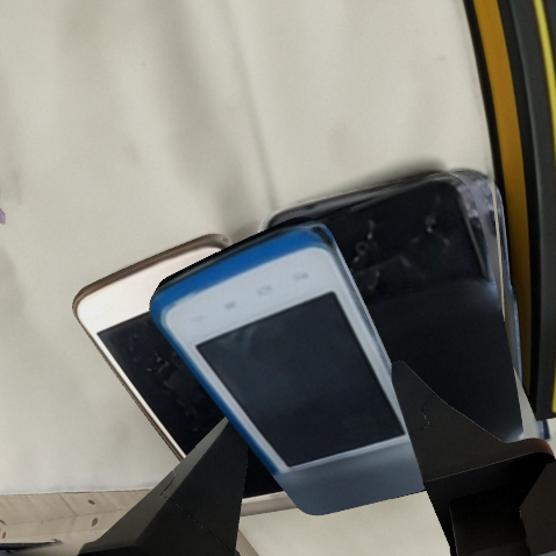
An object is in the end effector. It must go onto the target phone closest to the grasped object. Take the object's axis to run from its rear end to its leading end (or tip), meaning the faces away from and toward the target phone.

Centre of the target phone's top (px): [415, 378]
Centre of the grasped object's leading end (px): [312, 389]
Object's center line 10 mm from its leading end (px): [311, 407]
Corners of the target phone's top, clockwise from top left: [236, 255], [466, 170], [528, 465], [376, 504]
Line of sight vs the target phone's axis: 39.9 deg

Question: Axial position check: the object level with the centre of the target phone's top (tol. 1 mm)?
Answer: No
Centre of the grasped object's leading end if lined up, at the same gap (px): [417, 389]

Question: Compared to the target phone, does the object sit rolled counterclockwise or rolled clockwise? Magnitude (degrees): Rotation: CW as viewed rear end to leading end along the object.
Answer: 0.9 deg counterclockwise

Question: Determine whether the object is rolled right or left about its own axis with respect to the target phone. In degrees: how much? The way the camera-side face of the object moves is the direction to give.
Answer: 0.9 deg left

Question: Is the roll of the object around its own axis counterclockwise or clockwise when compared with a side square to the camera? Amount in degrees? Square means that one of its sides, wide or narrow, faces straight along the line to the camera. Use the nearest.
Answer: 26.4 deg counterclockwise
